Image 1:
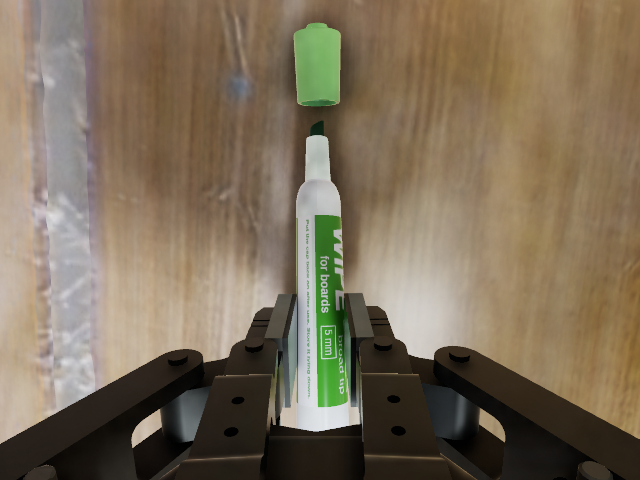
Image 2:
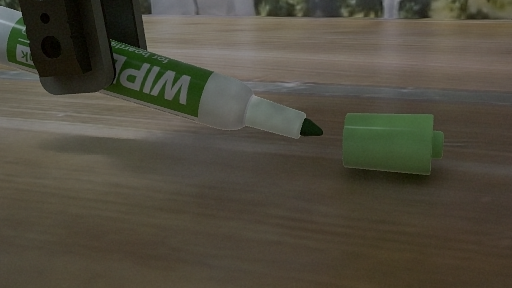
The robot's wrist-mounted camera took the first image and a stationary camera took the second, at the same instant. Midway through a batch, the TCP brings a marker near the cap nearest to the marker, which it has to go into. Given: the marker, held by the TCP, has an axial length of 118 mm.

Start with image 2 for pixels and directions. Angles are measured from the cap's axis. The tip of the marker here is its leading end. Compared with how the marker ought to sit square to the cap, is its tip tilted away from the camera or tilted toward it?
Away from the camera

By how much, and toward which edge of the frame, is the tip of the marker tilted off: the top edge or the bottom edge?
14° toward the bottom edge

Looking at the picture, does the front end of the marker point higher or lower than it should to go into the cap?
lower

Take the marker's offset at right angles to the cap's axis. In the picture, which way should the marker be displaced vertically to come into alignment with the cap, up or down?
Down

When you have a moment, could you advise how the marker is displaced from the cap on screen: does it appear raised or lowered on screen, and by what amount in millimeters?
Raised, 1.6 mm
